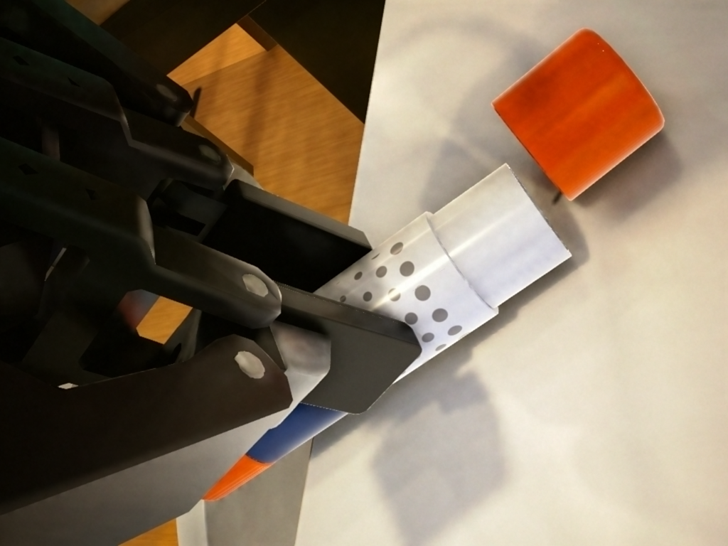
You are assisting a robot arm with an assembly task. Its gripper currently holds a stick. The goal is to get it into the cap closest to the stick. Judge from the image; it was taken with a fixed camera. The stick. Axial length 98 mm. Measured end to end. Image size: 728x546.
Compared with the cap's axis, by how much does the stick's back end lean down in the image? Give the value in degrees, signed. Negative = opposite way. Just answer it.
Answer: -3
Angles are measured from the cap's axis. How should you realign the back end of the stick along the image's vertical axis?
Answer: Tilt it down
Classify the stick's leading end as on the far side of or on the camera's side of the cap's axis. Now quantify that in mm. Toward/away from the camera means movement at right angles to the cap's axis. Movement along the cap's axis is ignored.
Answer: Unclear from this view: probably between 23.0 mm to the camera's side and 0.0 mm. I'd look again from closer, or from another side.
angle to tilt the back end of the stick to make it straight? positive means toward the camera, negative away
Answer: -2°
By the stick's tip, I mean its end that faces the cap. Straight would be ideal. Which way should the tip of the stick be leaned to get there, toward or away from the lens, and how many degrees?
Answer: Toward the lens, 2°
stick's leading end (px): [538, 209]
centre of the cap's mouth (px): [530, 152]
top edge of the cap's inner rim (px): [493, 107]
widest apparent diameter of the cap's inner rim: 115 px
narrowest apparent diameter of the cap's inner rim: 3 px
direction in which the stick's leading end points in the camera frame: [0.79, -0.56, -0.24]
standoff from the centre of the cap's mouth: 5.7 mm
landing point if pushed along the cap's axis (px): [561, 191]
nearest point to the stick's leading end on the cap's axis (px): [509, 169]
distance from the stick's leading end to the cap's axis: 12.7 mm
